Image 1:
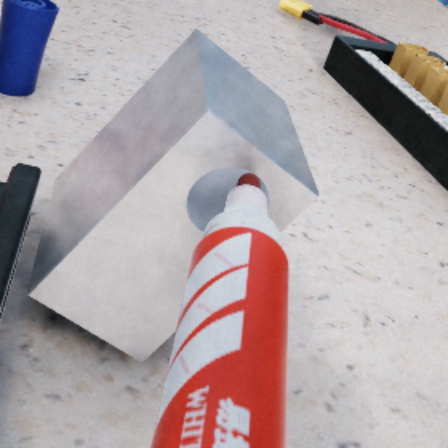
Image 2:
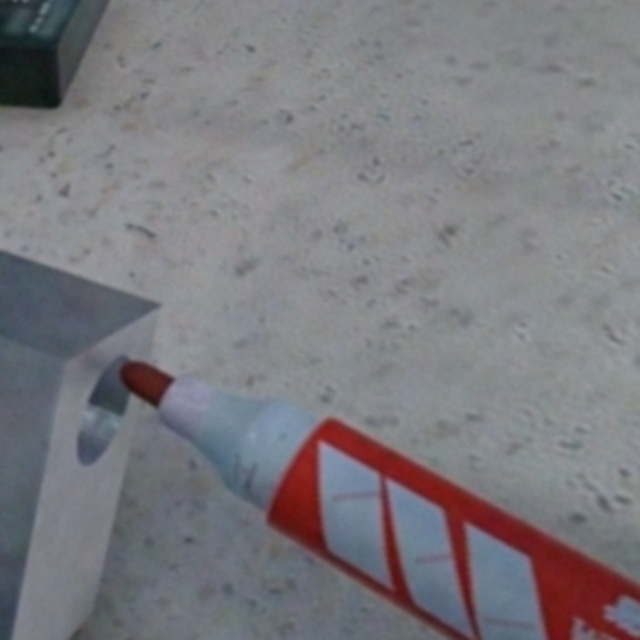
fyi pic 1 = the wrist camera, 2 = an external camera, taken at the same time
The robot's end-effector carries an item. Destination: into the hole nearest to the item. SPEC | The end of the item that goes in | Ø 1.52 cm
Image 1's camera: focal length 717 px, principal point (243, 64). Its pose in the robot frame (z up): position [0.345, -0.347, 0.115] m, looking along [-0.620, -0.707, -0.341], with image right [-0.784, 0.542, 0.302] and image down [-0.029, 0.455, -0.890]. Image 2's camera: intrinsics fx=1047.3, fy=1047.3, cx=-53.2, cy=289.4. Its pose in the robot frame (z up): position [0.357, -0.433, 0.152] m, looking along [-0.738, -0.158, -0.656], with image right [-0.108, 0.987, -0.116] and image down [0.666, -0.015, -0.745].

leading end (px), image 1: (249, 177)
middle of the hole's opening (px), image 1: (228, 203)
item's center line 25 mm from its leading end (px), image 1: (240, 261)
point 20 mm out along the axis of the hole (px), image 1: (238, 270)
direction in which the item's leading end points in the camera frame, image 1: [0.07, -0.38, 0.92]
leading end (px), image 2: (121, 367)
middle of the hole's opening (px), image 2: (105, 410)
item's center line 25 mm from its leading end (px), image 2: (290, 466)
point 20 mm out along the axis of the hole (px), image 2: (246, 467)
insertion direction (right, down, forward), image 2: [-0.82, -0.30, 0.49]
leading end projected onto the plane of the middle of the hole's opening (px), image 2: (111, 363)
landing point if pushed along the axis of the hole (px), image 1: (249, 173)
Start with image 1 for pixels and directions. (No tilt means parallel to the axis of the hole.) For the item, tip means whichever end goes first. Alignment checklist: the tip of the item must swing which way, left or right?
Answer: left
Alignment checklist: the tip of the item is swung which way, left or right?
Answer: right
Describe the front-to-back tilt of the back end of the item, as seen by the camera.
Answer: Leaning toward the camera
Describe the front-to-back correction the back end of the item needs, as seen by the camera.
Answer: Leaning away from the camera
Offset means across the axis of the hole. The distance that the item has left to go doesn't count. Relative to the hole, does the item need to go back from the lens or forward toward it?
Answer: Back from the lens, 6 mm.
